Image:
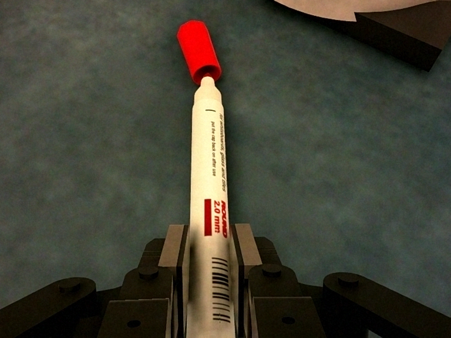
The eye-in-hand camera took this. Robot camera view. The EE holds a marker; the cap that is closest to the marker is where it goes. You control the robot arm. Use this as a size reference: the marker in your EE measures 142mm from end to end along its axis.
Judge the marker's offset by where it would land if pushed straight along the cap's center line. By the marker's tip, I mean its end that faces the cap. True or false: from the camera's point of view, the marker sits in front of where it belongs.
True
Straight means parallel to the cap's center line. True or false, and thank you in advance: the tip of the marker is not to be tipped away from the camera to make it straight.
True
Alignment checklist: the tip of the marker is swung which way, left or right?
right
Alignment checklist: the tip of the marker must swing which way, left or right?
left
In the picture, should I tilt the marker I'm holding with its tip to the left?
Yes
